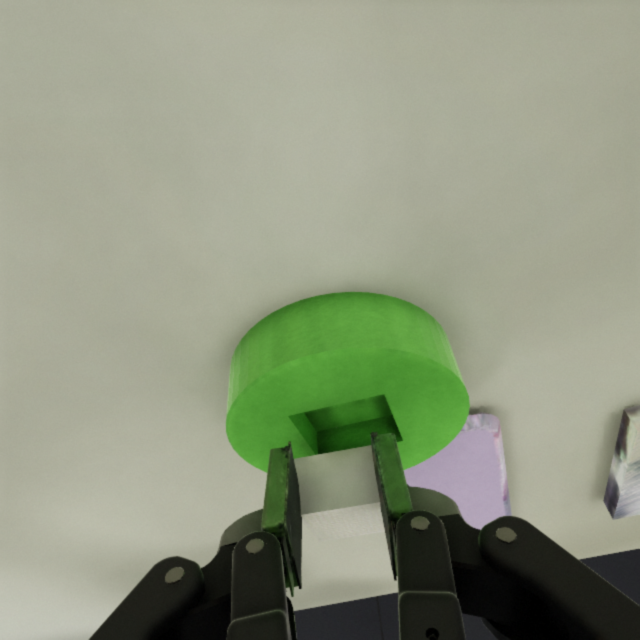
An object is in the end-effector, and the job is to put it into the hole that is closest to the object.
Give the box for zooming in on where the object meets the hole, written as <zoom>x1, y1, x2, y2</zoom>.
<zoom>250, 370, 460, 580</zoom>
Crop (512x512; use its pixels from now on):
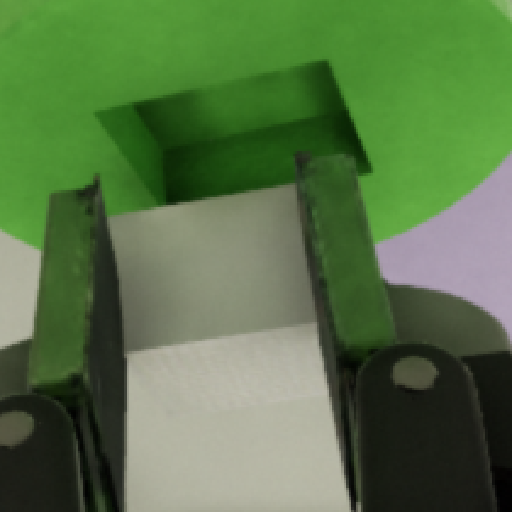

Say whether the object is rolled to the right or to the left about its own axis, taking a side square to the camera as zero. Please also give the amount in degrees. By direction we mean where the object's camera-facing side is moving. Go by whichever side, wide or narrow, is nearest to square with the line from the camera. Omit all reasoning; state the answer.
Left, 7.8°

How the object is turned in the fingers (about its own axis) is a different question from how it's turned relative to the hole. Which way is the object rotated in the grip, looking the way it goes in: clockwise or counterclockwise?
counterclockwise

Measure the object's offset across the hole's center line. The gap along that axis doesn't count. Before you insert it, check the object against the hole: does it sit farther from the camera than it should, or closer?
Farther

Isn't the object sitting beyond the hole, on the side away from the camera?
Yes

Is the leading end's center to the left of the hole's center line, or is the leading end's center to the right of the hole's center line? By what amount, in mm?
Left, 4.3 mm

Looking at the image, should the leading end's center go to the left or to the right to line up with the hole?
Right

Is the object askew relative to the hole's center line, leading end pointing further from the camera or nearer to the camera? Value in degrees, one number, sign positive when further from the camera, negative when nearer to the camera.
-1.3

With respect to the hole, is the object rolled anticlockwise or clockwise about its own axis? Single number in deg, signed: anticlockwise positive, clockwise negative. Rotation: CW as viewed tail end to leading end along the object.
-3.2

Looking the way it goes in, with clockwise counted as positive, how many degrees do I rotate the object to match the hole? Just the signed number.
-3.2
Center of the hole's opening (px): [240, 143]
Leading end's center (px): [224, 239]
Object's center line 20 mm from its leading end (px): [239, 371]
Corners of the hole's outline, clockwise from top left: [94, 111], [335, 56], [372, 172], [159, 217]
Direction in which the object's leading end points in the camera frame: [-0.07, -0.72, 0.68]
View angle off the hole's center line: 58.8°
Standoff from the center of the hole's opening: 8.0 mm
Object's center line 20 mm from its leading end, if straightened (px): [239, 370]
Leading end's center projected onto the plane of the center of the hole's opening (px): [218, 193]
